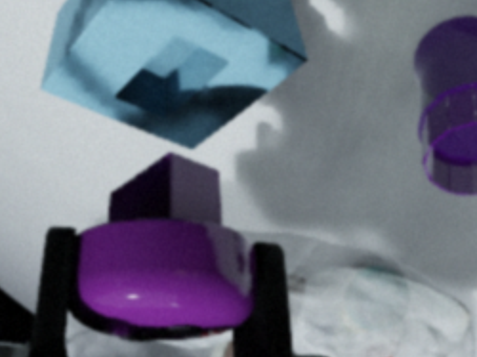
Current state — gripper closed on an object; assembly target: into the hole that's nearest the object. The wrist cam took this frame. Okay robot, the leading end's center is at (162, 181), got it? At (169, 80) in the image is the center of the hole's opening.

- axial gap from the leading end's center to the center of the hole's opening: 26.4 mm
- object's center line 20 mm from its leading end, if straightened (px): (161, 252)
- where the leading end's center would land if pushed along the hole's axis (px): (162, 103)

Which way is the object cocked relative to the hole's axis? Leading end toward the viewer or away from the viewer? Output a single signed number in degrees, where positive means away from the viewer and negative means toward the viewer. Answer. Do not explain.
0

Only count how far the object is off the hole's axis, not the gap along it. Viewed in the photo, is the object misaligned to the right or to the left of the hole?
Left

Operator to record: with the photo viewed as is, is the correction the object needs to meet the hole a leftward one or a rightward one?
Rightward

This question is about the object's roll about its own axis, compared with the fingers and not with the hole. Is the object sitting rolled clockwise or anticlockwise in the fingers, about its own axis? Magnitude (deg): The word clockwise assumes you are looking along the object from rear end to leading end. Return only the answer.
24 degrees clockwise

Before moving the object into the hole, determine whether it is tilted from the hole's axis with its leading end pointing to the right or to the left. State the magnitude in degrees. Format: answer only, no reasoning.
0 degrees

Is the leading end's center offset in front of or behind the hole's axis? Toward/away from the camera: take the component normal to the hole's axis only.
behind

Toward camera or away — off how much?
10.3 mm away from the camera.
